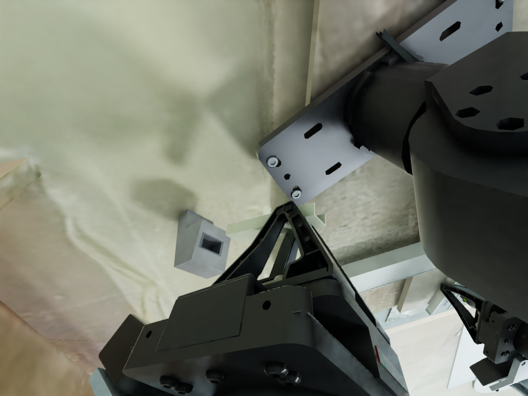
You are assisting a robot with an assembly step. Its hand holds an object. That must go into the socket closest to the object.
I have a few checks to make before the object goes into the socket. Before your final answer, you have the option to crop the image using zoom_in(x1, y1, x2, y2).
zoom_in(180, 190, 280, 290)
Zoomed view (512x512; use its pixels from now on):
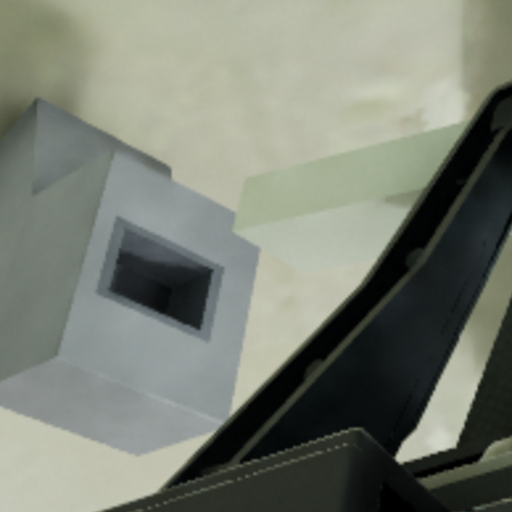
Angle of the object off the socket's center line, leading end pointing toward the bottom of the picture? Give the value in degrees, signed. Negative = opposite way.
-9
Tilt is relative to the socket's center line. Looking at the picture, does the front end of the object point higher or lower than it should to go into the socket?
higher
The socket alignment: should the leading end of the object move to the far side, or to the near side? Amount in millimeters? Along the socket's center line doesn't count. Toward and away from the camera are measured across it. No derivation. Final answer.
0.4 mm to the near side
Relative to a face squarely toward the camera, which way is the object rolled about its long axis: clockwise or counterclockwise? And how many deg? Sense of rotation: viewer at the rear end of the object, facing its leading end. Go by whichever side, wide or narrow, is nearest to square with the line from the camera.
33° clockwise
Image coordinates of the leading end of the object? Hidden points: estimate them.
[274, 226]
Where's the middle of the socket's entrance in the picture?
[163, 279]
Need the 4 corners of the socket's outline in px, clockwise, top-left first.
[125, 227], [213, 269], [200, 330], [108, 290]
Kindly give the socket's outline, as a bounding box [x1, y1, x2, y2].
[108, 227, 213, 330]
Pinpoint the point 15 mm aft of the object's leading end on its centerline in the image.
[346, 210]
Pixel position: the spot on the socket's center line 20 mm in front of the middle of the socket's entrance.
[235, 245]
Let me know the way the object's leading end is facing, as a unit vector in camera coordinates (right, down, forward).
[-0.79, 0.25, 0.56]
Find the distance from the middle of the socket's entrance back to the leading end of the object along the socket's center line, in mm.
29.5
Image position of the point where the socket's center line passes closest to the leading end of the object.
[273, 228]
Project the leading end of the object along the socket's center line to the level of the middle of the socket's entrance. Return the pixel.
[164, 277]
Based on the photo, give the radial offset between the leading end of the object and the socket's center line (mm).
0.4
